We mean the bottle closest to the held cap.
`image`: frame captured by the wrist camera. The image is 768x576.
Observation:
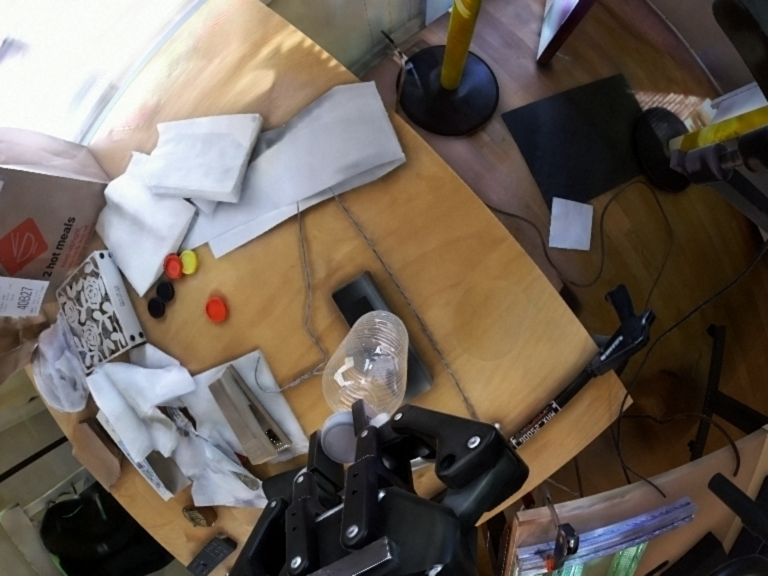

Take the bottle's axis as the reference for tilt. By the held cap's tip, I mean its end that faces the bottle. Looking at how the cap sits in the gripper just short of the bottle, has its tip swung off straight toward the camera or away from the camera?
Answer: Its tip has swung 6° away from the camera.
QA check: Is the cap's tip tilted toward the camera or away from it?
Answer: The tip is tilted 6° away from the camera.
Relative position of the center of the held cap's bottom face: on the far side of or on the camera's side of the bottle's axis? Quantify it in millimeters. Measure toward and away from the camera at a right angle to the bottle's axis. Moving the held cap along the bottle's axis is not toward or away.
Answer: 2.1 mm to the far side
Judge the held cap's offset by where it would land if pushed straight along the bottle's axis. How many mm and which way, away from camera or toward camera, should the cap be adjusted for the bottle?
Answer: 2.1 mm toward the camera.
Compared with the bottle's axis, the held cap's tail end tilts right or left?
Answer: right
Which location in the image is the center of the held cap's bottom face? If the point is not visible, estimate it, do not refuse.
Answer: [347, 433]
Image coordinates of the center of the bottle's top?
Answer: [356, 404]
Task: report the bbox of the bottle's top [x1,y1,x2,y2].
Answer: [335, 385, 377, 423]
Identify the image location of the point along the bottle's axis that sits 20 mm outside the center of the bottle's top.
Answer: [351, 418]
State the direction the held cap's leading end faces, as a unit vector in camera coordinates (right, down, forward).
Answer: [-0.04, -0.05, 1.00]
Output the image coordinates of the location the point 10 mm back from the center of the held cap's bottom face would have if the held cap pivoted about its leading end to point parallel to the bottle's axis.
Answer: [344, 442]
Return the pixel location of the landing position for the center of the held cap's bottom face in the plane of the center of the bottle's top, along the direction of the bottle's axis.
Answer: [356, 407]
